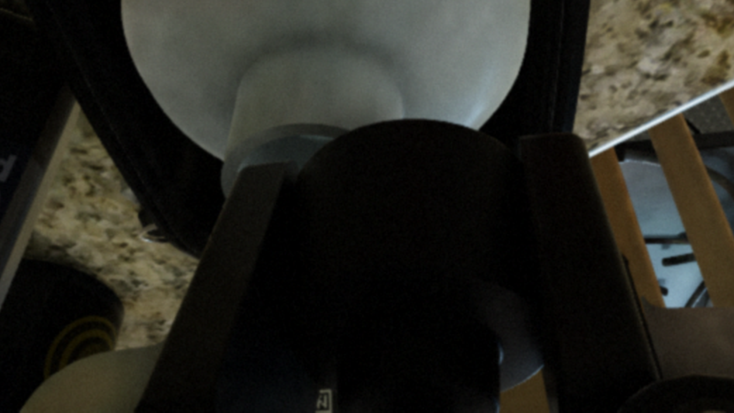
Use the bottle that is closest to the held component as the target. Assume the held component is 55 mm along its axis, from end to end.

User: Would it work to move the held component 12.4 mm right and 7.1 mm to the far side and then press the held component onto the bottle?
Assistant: Not yet. That move goes the wrong way. Move the held component 12.4 mm left and 7.1 mm to the far side. Then push it straight on.
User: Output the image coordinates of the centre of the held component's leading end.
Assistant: (411, 201)
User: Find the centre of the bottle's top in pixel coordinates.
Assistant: (312, 189)
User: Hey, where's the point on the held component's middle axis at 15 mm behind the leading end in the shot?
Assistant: (414, 312)
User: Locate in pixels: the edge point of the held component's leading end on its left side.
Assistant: (293, 196)
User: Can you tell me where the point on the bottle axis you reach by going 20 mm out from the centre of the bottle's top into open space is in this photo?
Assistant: (299, 324)
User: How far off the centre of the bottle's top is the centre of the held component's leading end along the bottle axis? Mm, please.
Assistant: 7.3 mm
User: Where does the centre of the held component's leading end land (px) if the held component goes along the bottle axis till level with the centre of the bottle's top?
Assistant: (410, 155)
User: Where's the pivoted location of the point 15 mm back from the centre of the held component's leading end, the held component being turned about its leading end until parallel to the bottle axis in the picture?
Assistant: (415, 313)
